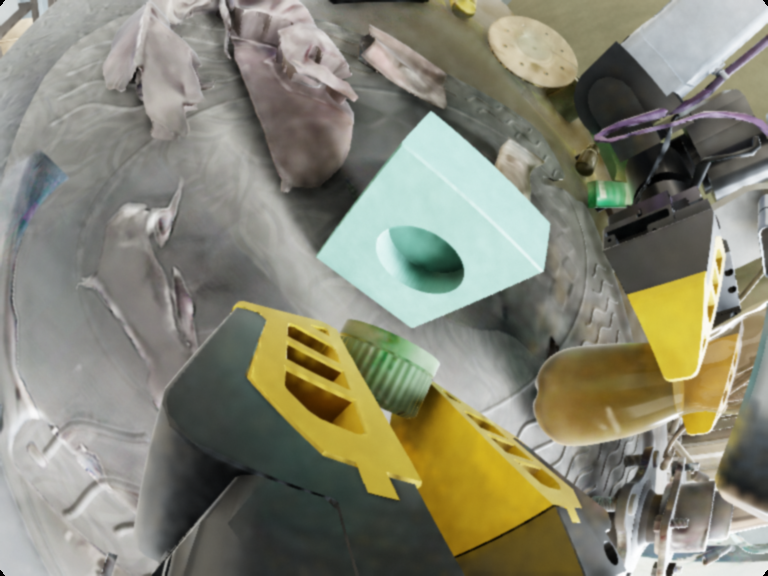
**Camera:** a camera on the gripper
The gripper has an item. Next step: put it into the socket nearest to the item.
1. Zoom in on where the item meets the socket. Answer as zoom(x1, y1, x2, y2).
zoom(280, 120, 550, 390)
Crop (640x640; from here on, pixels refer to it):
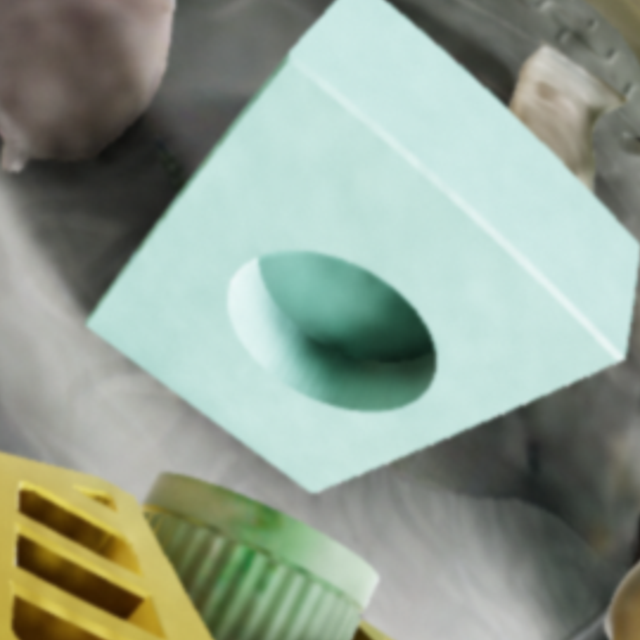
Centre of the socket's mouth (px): (328, 337)
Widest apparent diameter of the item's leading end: 245 px
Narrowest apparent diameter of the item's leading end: 41 px
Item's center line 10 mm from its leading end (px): (228, 608)
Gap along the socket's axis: 28.6 mm
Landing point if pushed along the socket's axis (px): (351, 356)

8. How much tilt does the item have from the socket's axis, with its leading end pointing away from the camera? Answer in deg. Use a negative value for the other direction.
-14

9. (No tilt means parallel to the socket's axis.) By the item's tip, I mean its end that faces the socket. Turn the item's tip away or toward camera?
away

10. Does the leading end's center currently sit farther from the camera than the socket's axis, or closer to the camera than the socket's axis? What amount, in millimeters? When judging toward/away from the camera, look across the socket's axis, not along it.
1.3 mm farther
